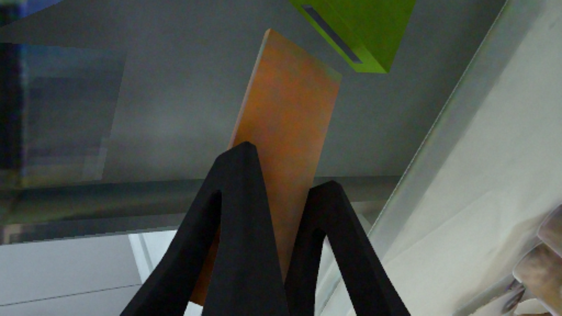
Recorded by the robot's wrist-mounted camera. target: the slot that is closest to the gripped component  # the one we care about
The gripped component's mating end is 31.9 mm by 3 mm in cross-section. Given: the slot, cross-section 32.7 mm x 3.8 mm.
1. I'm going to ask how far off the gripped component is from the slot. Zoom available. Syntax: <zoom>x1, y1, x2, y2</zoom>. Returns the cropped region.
<zoom>150, 0, 460, 310</zoom>
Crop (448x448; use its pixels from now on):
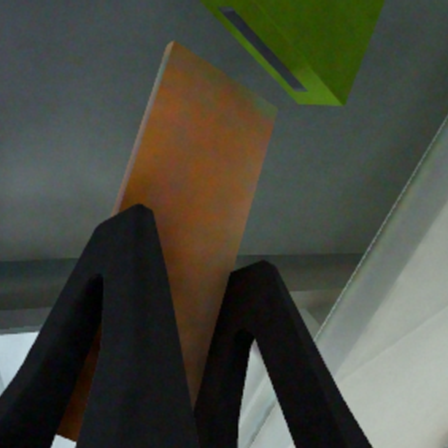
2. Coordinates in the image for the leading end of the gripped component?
[225, 77]
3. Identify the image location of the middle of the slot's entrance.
[265, 52]
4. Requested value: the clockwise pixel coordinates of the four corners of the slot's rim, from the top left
[221, 12], [234, 10], [304, 88], [292, 87]
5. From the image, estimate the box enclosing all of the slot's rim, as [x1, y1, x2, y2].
[221, 10, 304, 88]
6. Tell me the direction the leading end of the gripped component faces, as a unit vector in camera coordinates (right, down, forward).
[0.28, -0.93, 0.24]
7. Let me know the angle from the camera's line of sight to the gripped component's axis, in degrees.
61.9
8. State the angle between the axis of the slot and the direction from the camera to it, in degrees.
64.2
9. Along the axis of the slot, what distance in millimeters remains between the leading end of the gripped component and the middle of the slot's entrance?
10.6 mm
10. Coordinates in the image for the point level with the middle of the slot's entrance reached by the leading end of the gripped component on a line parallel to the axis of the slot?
[241, 37]
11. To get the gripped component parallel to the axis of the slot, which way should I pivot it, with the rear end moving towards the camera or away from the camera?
Away
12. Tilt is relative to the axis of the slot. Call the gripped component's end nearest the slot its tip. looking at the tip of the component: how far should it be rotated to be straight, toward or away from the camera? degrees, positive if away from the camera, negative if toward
-5.6°
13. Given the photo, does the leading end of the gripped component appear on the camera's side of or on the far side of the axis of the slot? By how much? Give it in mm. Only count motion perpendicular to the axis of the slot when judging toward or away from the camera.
2.3 mm to the camera's side
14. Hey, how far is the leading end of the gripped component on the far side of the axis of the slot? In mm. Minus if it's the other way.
-2.3
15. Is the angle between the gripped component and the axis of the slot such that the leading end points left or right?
Left
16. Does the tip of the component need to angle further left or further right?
Further right
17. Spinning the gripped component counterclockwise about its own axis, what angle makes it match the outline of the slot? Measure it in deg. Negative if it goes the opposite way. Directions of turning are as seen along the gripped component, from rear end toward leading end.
-16.5
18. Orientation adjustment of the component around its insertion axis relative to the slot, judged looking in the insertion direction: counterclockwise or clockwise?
clockwise
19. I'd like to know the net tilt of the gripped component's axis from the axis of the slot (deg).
7.6
